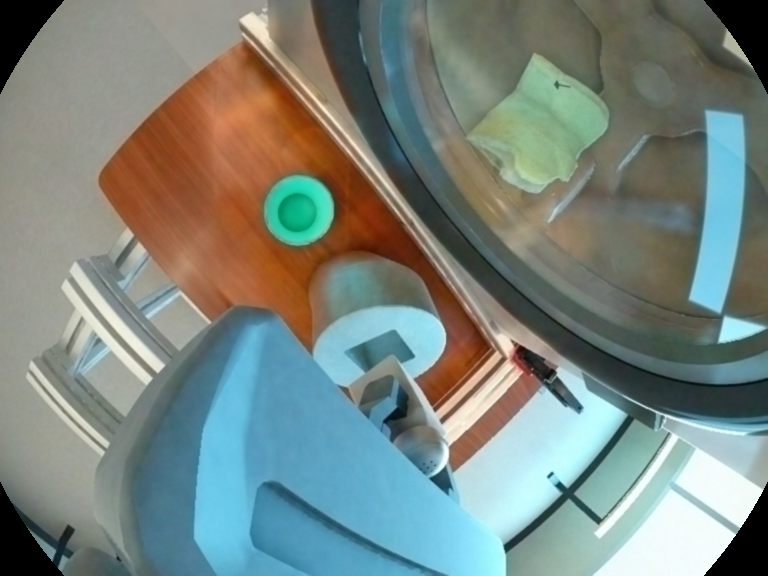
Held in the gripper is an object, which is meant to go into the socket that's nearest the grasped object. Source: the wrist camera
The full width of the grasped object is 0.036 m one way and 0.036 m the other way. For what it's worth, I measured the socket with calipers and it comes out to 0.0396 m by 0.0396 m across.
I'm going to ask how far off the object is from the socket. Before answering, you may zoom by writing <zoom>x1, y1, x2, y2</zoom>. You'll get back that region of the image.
<zoom>170, 276, 470, 576</zoom>
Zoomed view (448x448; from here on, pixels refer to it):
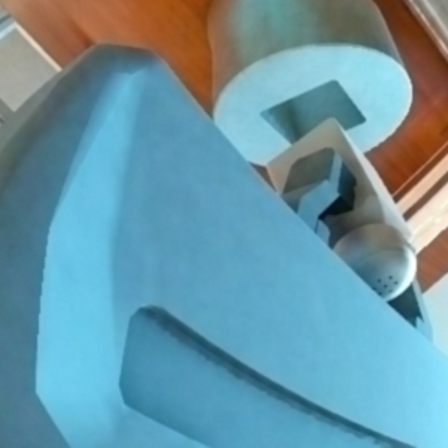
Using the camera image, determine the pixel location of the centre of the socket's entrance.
[315, 117]
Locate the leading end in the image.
[321, 167]
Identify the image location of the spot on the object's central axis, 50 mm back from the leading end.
[356, 234]
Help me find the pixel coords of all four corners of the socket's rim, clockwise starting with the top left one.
[257, 113], [335, 78], [367, 121], [298, 150]
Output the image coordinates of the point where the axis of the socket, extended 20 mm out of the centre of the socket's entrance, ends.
[322, 152]
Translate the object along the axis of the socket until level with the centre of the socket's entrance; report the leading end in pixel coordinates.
[311, 119]
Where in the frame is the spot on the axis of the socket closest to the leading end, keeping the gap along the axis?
[325, 166]
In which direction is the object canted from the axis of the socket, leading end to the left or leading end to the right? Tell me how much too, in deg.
left, 8°
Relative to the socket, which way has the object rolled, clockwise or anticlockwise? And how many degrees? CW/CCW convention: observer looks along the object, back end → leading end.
anticlockwise, 3°
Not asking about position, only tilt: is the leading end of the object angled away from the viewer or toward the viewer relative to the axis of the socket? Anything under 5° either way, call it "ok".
away
